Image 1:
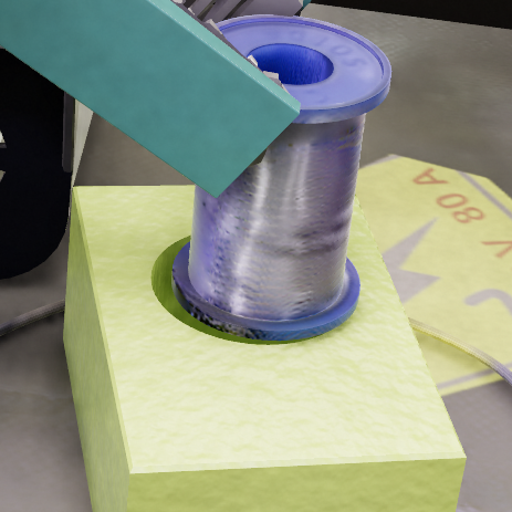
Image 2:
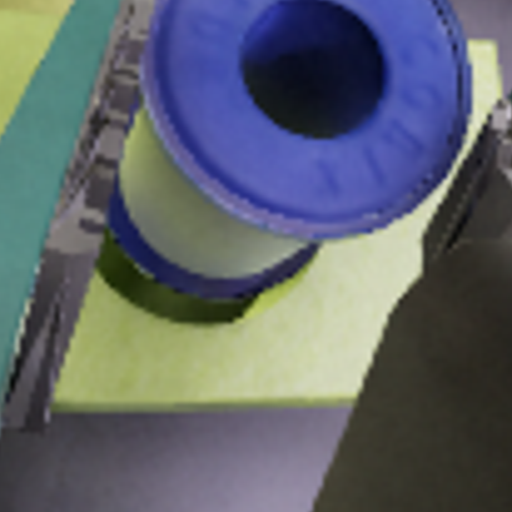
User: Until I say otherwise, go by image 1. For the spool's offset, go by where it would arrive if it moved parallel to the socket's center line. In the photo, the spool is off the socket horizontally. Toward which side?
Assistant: The right side

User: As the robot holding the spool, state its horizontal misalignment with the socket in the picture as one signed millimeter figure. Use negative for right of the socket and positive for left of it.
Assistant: -2.8 mm

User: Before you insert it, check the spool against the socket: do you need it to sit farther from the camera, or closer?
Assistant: Farther

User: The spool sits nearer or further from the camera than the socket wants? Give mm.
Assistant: Nearer, 1.8 mm.

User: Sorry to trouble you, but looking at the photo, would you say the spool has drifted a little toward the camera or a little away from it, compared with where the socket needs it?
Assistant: toward

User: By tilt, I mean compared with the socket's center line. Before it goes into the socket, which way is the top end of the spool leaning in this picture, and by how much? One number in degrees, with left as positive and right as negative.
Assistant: 2°

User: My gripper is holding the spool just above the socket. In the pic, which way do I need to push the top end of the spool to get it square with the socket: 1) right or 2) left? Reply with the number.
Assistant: 1

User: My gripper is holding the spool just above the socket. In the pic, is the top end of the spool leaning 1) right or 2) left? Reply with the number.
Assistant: 2
